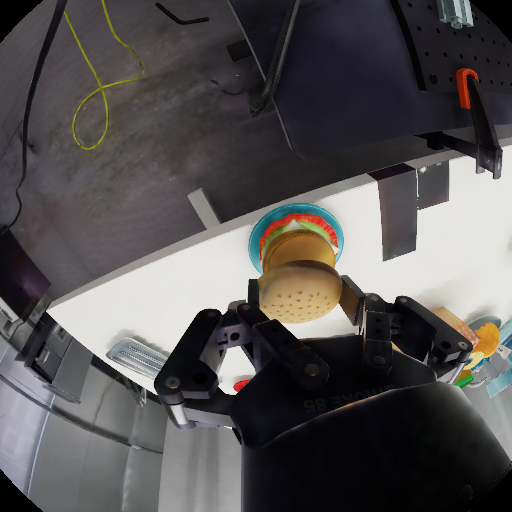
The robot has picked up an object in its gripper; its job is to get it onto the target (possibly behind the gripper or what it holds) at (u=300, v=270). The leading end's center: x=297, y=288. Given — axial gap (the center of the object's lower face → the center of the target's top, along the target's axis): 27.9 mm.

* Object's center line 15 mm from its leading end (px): x=299, y=305
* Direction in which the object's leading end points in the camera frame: [-0.02, -0.73, 0.69]
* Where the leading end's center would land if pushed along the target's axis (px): x=292, y=265
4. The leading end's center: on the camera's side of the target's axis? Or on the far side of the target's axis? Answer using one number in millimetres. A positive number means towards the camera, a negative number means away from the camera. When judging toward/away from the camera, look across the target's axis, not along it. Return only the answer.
+7.1
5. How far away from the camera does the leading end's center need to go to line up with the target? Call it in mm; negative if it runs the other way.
+7.1
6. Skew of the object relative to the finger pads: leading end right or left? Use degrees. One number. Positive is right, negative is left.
0
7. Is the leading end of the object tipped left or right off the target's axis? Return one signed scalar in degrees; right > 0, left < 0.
+2
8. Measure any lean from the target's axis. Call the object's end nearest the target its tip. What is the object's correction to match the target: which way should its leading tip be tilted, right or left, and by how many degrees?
Left, 2 degrees
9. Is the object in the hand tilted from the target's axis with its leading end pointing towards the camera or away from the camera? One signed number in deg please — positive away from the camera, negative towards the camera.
-10
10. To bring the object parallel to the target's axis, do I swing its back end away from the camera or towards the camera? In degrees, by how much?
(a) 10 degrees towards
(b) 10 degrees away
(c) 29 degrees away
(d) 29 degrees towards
a
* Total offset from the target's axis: 9.1 mm
